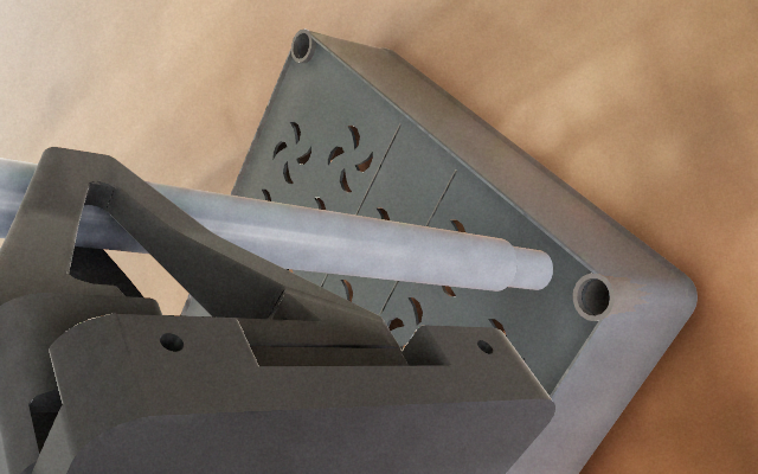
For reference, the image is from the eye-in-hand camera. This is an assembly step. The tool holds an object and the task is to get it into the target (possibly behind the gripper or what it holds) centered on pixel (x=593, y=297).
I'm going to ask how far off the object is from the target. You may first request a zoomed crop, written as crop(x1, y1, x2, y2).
crop(420, 150, 680, 410)
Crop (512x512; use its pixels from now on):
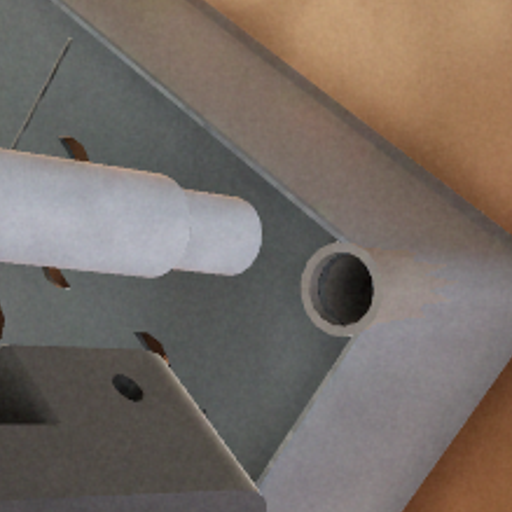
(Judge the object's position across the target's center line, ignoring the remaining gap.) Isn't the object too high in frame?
Yes
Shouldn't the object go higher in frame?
No
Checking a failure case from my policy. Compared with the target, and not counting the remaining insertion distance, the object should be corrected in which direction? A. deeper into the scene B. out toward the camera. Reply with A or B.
A
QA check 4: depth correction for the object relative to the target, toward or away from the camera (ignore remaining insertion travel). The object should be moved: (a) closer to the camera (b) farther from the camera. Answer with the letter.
b
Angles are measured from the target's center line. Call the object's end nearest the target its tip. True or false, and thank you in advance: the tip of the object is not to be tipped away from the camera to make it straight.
False
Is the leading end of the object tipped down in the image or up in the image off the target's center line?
down
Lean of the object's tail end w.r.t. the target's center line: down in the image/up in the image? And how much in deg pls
4° up
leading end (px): (231, 236)
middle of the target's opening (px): (340, 289)
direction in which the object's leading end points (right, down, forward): [0.79, 0.11, 0.61]
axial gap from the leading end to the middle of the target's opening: 37 mm
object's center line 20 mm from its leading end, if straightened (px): (153, 234)
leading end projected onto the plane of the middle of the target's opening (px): (356, 239)
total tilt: 7°
